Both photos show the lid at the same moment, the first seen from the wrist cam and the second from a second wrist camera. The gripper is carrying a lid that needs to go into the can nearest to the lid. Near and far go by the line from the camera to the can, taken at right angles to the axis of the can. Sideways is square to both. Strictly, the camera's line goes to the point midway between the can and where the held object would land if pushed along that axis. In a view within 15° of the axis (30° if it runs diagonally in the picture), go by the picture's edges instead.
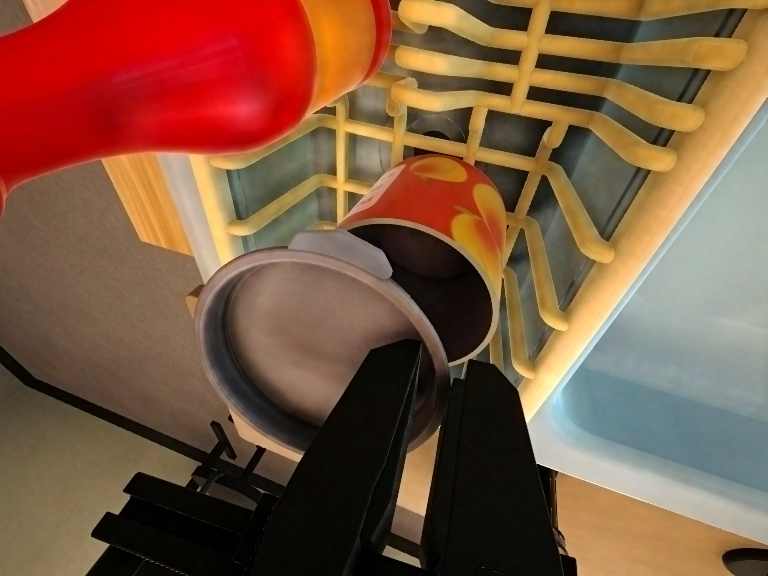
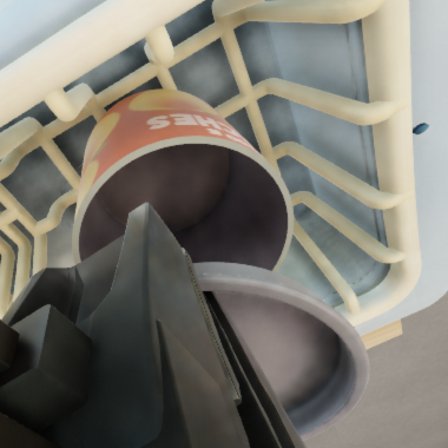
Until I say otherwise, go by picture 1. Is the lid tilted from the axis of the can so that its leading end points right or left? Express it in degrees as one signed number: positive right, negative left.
-1

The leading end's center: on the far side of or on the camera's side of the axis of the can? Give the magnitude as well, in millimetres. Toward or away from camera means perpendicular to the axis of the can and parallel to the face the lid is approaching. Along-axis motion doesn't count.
camera's side, 1.3 mm

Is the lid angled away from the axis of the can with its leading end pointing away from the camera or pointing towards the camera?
away

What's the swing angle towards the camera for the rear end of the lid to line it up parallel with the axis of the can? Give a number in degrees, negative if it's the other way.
-14
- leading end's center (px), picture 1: (326, 353)
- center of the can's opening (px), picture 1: (397, 304)
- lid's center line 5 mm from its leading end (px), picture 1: (319, 365)
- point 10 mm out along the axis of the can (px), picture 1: (388, 325)
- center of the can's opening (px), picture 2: (187, 247)
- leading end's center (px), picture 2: (213, 356)
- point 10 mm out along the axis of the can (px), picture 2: (194, 269)
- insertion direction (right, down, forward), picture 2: [-0.17, -0.60, 0.78]
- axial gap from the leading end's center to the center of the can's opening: 29.5 mm
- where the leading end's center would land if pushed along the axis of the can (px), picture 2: (189, 279)
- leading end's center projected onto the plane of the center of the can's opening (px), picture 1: (366, 285)
